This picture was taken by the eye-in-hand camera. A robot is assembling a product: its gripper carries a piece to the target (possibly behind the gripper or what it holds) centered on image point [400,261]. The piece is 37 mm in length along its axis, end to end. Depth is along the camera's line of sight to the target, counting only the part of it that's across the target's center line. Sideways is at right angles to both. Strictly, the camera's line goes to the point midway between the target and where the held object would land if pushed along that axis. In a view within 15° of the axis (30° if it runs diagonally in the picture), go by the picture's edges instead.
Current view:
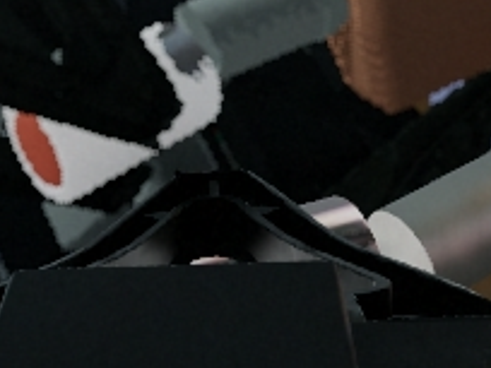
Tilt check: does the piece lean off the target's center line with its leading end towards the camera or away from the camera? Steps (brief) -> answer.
If it were straight, the piece would be seen about 65° from end-on
It's seen about 67° from end-on
Its back end leans 67 - 65 = 2° away from the camera, so its leading end points towards the camera
So: Towards
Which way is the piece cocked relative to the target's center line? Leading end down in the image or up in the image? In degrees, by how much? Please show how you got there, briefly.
Leading end at (354, 261)
10 mm back along its center line: (300, 277)
If it were straight, that would be at (305, 288)
The difference has a component of 11.4 px up in the image
At about 6.26 px/mm, that's 11.4 / 6.26 = 1.8 mm
Its back end leans asin(1.8 / 10) = 10° that way, so its leading end points down in the image
So: 10 degrees down
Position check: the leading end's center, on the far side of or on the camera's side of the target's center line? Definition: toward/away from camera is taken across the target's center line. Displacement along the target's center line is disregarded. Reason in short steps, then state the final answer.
Leading end at (354, 261), target at (400, 261)
Gap along the axis ≈ 5.6 mm
Pushed straight on, it lands at (380, 247)
Its miss has a component of 10.6 px away from the camera
Scale that way ≈ 2.75 px/mm
Offset = 10.6 / 2.75 = 3.9 mm
So: Far side
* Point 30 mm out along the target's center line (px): (249, 345)
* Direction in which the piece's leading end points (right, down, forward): [0.93, -0.20, 0.29]
